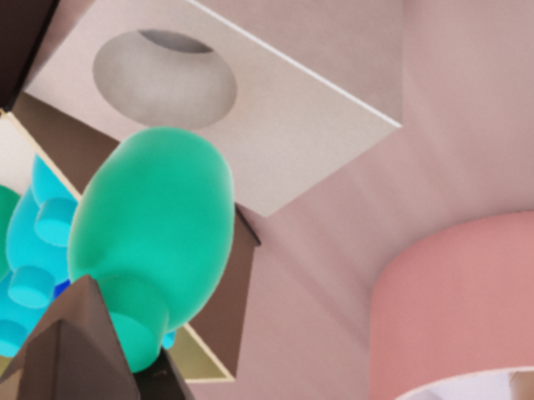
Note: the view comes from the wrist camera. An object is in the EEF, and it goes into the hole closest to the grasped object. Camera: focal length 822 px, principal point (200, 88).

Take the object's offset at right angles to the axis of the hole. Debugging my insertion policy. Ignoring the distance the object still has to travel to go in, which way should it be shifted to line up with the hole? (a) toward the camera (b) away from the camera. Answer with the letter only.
b

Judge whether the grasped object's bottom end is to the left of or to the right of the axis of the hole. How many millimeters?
right, 6 mm

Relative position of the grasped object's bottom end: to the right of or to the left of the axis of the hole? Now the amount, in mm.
right, 6 mm

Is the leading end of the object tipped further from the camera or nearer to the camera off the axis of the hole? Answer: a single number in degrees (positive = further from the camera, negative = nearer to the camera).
15

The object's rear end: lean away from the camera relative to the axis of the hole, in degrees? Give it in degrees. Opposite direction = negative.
-15

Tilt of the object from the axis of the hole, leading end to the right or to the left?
right
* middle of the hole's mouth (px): (164, 83)
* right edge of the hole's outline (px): (235, 101)
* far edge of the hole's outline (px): (154, 128)
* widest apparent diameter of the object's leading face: 125 px
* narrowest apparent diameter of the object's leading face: 97 px
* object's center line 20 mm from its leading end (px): (147, 246)
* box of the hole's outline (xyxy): [92, 28, 237, 131]
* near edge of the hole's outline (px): (176, 32)
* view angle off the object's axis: 39°
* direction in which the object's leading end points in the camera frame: [0.18, -0.51, 0.84]
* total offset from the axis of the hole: 6 mm
